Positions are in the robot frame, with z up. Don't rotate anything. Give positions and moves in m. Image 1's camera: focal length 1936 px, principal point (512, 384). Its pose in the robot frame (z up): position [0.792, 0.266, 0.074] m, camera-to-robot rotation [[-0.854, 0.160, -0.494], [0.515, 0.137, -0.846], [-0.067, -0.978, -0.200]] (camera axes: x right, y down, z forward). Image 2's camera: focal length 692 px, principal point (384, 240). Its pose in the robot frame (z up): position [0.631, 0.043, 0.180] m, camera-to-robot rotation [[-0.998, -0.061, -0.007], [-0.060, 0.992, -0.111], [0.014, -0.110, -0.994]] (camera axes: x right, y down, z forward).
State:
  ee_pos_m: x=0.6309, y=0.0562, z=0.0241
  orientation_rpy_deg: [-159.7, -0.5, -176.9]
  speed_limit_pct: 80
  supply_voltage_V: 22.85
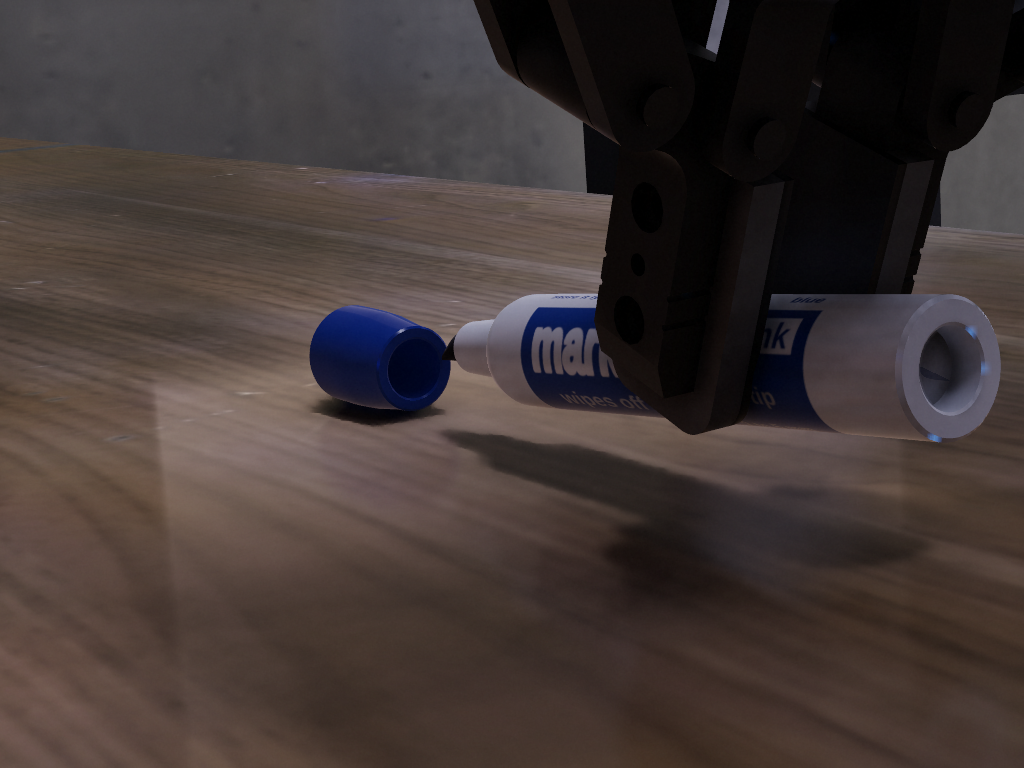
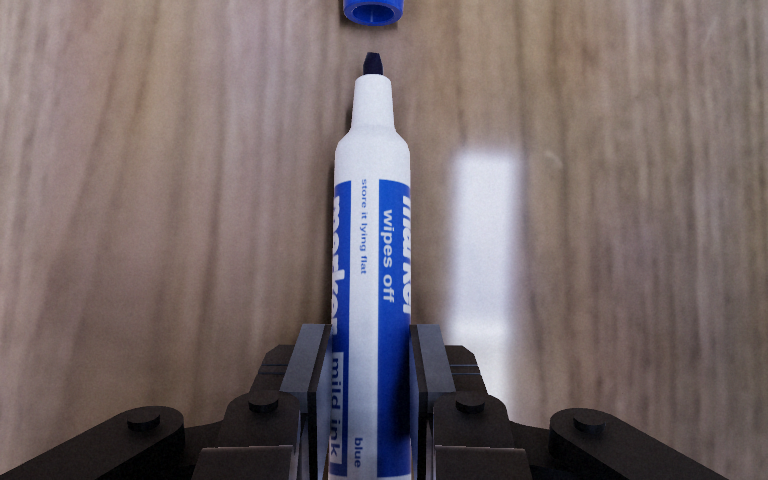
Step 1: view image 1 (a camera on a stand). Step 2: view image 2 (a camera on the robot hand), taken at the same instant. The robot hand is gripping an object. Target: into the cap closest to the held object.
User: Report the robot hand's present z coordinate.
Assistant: 0.0241 m

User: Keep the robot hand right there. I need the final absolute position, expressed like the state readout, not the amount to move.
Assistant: x=0.6309, y=0.0562, z=0.0241

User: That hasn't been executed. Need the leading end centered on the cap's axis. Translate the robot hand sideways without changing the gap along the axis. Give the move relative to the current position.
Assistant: x=-0.0002, y=0.0000, z=-0.0046
